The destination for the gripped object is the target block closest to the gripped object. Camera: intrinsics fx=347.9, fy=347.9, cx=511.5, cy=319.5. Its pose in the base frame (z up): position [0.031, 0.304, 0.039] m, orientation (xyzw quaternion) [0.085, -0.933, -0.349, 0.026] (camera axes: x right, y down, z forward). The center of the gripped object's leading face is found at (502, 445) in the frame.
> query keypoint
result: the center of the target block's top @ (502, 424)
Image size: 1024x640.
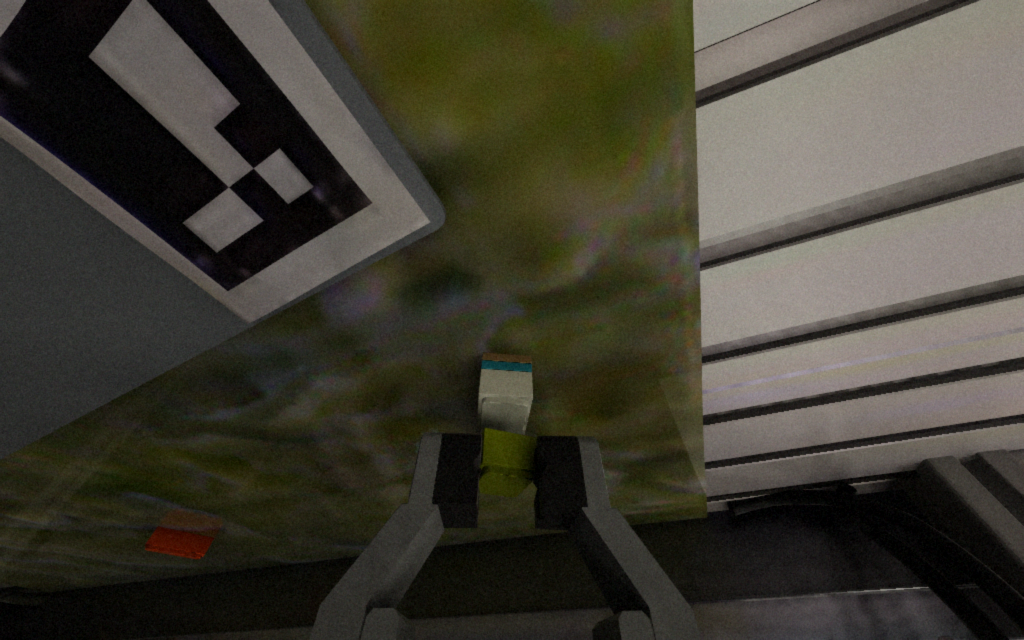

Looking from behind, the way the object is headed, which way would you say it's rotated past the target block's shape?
Clockwise.
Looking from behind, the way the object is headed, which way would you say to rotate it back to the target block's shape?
Counterclockwise.
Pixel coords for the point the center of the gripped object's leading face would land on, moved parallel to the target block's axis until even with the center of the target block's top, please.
(503, 424)
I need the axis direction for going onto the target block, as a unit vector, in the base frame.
[0.00, 0.00, -1.00]
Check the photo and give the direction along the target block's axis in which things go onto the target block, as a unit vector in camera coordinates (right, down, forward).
[0.01, -0.66, 0.75]
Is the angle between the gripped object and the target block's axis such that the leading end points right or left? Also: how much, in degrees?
1 degree left
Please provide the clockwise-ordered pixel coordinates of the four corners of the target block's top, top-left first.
(481, 401), (529, 405), (520, 444), (478, 441)
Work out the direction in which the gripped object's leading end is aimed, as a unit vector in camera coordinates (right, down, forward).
[0.00, -0.69, 0.73]
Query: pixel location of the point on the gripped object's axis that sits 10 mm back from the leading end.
(501, 480)
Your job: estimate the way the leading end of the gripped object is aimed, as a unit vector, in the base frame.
[0.02, -0.04, -1.00]
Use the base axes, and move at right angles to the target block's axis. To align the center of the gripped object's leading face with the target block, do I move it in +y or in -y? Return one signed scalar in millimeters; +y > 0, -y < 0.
0.2
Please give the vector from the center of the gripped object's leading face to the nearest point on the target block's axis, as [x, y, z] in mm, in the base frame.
[0.2, 0.2, 0.0]
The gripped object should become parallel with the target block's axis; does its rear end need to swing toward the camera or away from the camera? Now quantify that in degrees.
2 degrees toward
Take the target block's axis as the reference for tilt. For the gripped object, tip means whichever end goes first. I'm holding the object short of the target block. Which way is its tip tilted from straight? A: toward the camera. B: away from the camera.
A
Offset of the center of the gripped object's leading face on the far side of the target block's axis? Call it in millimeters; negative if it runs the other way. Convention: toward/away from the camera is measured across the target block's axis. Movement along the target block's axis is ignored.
-0.2
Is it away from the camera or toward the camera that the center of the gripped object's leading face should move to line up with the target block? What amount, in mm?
0.2 mm away
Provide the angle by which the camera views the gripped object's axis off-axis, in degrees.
63
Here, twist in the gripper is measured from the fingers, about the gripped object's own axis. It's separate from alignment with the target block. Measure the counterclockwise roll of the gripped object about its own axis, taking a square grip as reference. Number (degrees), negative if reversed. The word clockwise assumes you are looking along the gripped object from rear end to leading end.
-17
